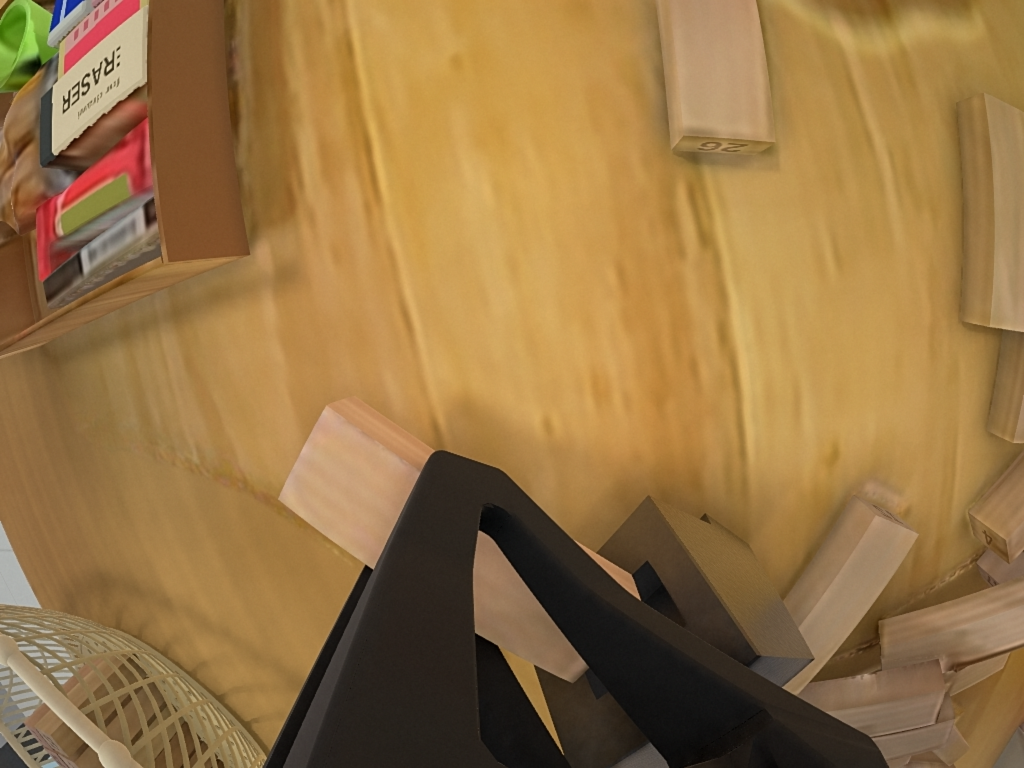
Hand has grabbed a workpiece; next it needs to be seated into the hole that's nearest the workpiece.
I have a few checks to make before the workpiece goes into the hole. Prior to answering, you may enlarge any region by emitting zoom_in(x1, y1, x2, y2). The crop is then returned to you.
zoom_in(250, 228, 790, 768)
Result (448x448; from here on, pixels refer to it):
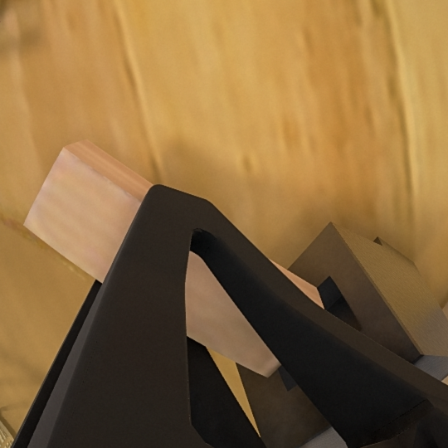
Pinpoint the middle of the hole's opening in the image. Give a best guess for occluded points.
[309, 334]
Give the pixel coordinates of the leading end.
[294, 333]
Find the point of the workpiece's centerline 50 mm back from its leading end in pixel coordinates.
[111, 221]
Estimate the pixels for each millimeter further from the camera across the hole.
3.0
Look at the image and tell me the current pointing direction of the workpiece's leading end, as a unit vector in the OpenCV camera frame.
[0.83, 0.55, 0.00]
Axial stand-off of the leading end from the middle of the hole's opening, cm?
0.50 cm
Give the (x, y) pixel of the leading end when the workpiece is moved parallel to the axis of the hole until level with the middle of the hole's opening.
[307, 335]
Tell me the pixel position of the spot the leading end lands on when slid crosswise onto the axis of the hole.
[295, 332]
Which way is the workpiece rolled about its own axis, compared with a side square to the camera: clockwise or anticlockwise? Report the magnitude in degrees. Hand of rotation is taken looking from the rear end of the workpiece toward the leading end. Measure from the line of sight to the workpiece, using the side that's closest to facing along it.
Clockwise, 26°
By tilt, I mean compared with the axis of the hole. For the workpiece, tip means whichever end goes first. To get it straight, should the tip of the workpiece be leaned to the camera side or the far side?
Lean it 21° to the far side.
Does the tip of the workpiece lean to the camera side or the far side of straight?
It leans to the camera side, by 21°.
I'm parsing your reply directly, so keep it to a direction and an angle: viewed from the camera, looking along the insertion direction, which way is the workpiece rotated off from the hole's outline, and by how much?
counterclockwise 8°
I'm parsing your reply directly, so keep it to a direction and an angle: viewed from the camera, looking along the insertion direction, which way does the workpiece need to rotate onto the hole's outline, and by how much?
clockwise 8°
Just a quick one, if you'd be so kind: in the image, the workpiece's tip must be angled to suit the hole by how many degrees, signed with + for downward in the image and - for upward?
-16°
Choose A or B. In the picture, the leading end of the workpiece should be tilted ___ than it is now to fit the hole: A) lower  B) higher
B
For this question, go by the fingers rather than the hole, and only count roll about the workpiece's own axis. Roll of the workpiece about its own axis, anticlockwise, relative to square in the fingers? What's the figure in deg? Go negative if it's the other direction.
13
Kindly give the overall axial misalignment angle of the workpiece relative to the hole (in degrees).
26°
